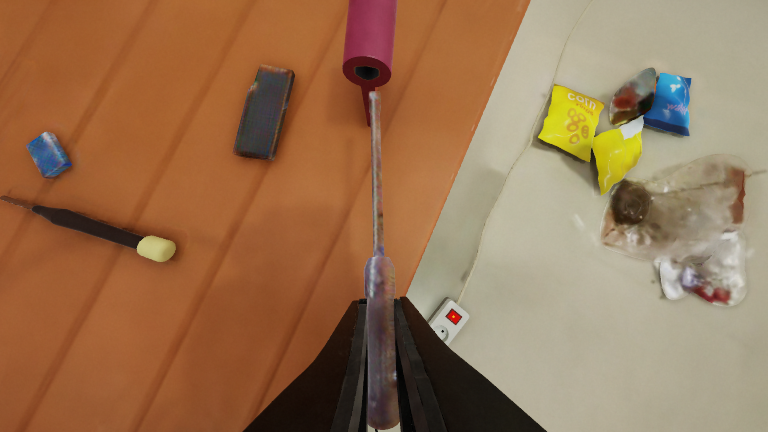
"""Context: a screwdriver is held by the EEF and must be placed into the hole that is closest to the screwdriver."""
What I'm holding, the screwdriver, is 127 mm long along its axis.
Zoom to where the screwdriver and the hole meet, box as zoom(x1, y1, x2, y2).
zoom(320, 60, 430, 170)
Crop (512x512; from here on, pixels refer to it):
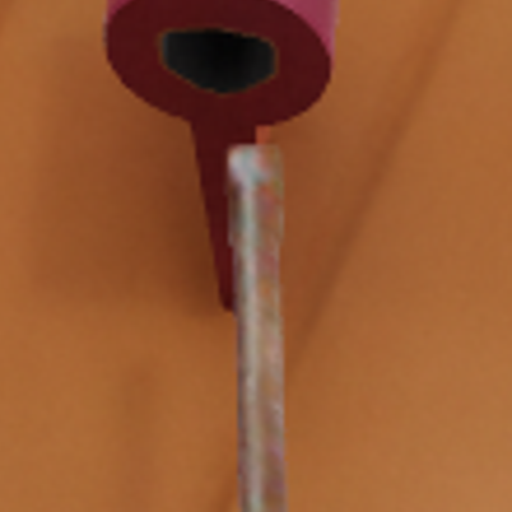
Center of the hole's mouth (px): [218, 62]
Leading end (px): [253, 151]
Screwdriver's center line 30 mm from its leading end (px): [261, 436]
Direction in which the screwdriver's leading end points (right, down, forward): [-0.03, -0.97, 0.24]
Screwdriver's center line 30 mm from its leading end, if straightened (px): [226, 456]
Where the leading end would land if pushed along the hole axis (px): [259, 84]
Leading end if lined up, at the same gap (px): [212, 130]

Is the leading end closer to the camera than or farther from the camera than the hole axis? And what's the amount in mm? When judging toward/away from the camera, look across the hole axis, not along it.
Farther, 2.5 mm

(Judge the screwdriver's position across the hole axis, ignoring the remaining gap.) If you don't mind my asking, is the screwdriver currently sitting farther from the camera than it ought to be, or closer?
farther

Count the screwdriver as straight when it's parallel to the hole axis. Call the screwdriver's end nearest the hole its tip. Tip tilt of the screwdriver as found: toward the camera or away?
As found, the tip is tilted 9.6° away from the camera.

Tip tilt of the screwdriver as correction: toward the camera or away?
As correction, the tip should be tilted 9.6° toward the camera.

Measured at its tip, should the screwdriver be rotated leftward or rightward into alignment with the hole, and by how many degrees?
Rightward, 5.5°
